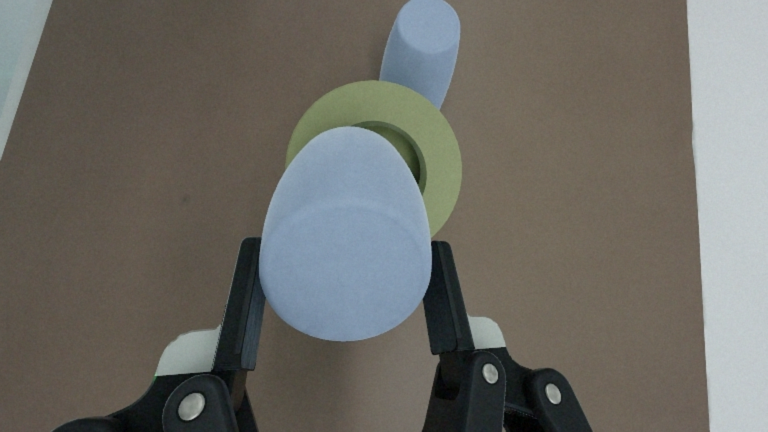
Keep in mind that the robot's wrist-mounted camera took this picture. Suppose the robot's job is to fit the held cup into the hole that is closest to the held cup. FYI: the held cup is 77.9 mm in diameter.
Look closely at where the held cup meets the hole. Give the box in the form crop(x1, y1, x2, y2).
crop(190, 60, 450, 320)
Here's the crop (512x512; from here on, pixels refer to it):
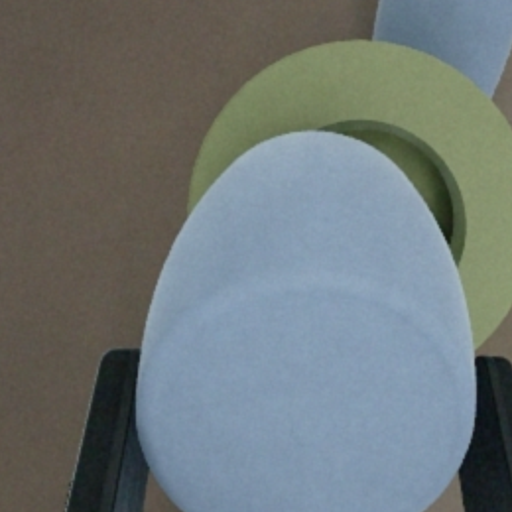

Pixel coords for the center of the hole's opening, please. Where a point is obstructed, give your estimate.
(361, 230)

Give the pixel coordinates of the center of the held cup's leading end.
(317, 249)

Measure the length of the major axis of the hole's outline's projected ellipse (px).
212 px

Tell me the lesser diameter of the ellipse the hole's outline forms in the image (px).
208 px

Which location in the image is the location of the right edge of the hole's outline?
(466, 230)

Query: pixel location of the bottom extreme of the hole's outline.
(362, 330)

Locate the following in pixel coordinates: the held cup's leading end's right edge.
(428, 246)

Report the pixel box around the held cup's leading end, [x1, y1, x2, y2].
[201, 131, 428, 350]

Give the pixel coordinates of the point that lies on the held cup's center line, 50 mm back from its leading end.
(316, 303)

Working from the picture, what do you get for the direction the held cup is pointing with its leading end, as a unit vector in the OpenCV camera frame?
[-0.11, -0.38, 0.92]

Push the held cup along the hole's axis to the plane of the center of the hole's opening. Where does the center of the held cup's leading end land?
(323, 243)

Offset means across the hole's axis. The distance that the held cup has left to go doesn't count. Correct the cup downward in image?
No

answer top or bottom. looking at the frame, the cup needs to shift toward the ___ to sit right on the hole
top

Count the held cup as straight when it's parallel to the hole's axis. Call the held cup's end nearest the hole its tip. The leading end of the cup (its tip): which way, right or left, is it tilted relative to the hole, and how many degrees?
Left, 6°

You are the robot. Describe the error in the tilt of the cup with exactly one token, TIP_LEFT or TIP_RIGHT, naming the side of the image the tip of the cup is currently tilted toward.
TIP_LEFT

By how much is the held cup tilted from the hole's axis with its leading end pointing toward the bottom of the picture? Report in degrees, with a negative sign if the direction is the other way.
-8

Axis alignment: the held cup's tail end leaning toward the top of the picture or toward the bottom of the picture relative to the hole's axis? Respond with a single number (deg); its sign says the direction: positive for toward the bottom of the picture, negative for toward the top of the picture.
8

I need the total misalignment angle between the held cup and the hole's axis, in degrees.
10 degrees
